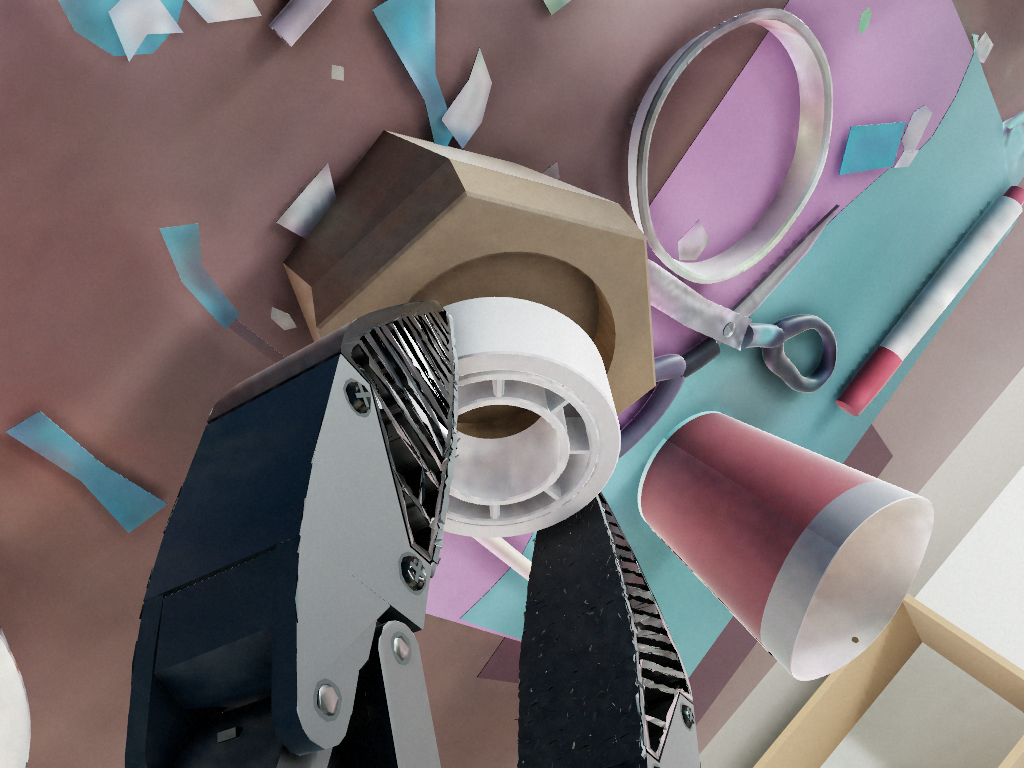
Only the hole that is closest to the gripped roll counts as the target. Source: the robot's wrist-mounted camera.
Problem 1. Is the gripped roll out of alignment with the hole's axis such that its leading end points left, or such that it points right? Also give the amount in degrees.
10° right
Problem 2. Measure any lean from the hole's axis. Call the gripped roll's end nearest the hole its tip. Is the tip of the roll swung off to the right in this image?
Yes.
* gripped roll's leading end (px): (492, 393)
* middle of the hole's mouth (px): (501, 360)
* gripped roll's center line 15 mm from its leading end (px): (495, 437)
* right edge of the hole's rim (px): (612, 314)
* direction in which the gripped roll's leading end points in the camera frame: [-0.07, -0.61, 0.79]
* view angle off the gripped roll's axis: 38°
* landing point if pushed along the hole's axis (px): (480, 363)
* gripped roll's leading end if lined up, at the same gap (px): (514, 390)
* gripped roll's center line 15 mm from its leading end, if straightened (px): (508, 435)
